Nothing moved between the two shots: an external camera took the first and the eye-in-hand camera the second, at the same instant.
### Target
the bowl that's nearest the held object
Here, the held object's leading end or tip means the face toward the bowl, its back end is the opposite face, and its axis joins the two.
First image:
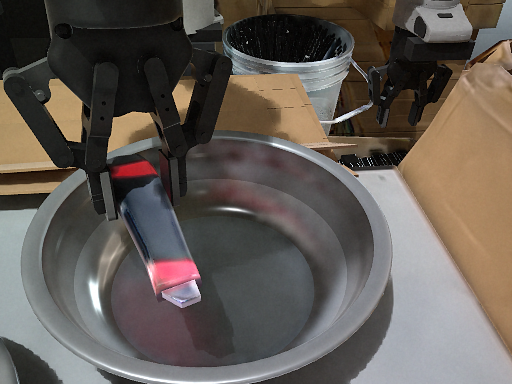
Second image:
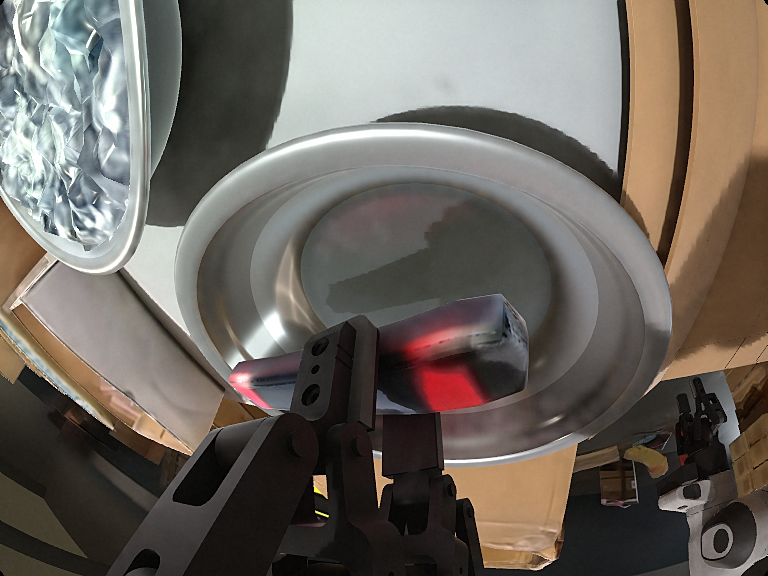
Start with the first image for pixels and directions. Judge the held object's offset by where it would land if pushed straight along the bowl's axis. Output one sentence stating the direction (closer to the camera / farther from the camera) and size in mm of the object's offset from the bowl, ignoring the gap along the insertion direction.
The object is 8.6 mm closer to the camera.

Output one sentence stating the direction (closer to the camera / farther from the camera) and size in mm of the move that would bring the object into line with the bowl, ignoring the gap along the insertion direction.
Move it 8.6 mm farther from the camera.

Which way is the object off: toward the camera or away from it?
Toward the camera, 8.6 mm.

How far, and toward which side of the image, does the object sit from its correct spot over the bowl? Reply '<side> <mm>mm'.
left 42.1mm
